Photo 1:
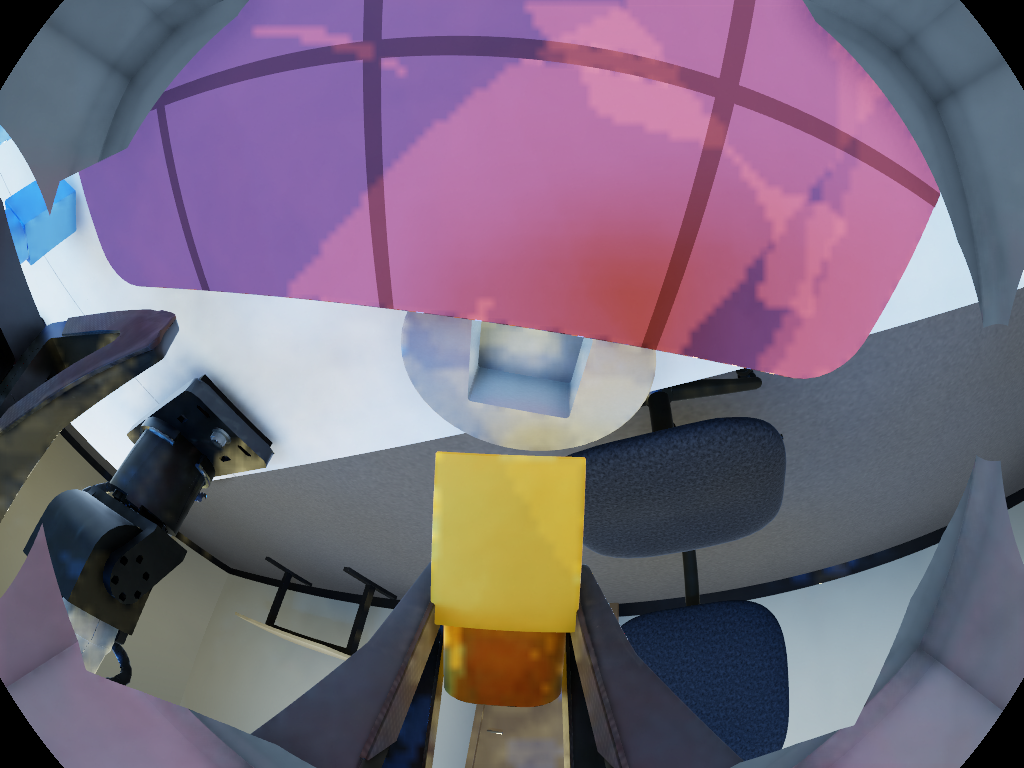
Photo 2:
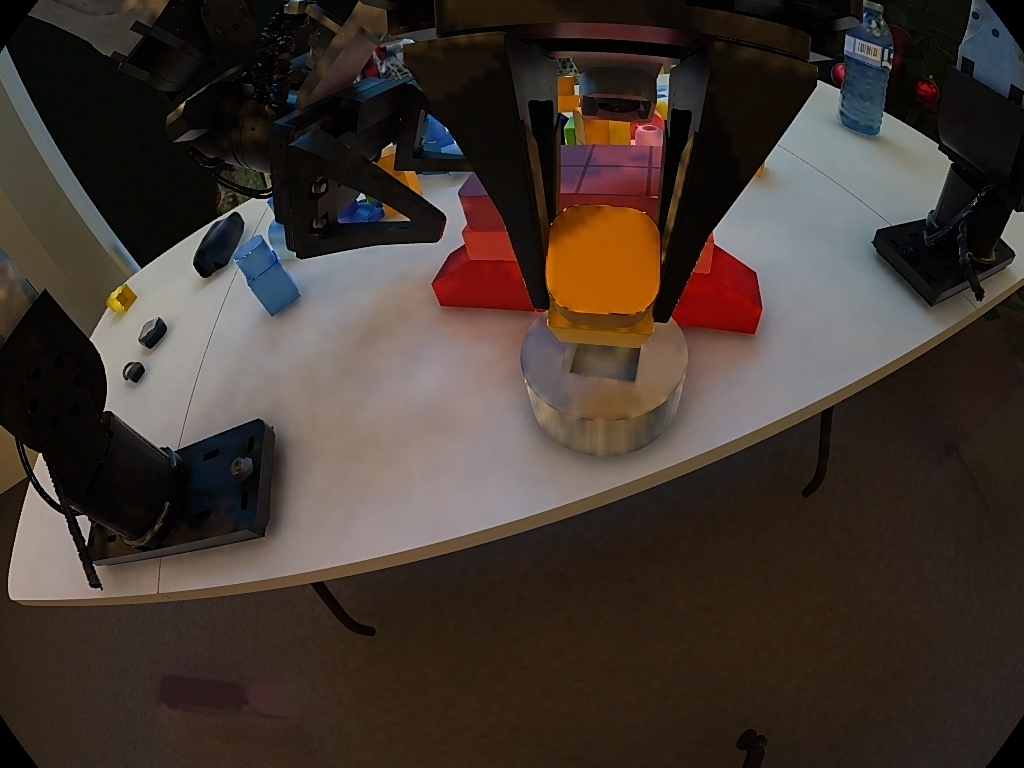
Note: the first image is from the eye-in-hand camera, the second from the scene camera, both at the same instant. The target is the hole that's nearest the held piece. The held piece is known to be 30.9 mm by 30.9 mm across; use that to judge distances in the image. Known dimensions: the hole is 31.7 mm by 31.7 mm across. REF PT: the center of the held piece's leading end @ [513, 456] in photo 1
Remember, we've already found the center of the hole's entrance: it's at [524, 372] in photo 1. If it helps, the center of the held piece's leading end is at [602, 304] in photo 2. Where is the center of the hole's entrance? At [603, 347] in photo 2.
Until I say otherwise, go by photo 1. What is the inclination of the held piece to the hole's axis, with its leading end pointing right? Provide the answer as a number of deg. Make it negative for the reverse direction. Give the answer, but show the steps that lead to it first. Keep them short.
Leading end at [513, 456]
50 mm back along its center line: [504, 652]
If it were straight, that would be at [474, 672]
The difference has a component of 31.3 px right
At about 4.7 px/mm, that's 31.3 / 4.7 = 6.7 mm
Its tail end leans asin(6.7 / 50) = 8° that way, so its leading end points left
=> -8

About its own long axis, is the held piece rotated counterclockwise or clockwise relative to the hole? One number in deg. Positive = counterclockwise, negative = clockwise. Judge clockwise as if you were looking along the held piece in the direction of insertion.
6

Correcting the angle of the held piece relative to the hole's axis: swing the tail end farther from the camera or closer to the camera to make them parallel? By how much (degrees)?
34° closer

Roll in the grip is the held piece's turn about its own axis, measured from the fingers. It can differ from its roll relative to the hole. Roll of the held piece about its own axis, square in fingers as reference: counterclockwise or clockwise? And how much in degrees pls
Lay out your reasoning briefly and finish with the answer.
Across its leading end, its midline runs from [449, 453] to [577, 458]
Square in the fingers, that would run from [448, 453] to [577, 458]
So it's rolled about 2° counterclockwise
=> 2° counterclockwise
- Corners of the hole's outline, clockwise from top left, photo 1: [472, 316], [593, 338], [568, 418], [467, 400]
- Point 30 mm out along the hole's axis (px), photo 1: [509, 459]
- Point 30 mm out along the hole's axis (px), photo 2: [601, 295]
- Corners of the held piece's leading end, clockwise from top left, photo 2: [564, 262], [644, 268], [640, 348], [558, 341]
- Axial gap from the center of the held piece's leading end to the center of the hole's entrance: 27.6 mm
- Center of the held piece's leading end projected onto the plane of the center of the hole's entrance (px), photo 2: [604, 351]
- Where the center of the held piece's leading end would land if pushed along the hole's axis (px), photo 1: [526, 378]

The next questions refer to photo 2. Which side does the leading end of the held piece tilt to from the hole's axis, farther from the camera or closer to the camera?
Farther

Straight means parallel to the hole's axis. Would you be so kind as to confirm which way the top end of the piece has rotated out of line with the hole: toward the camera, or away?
Toward
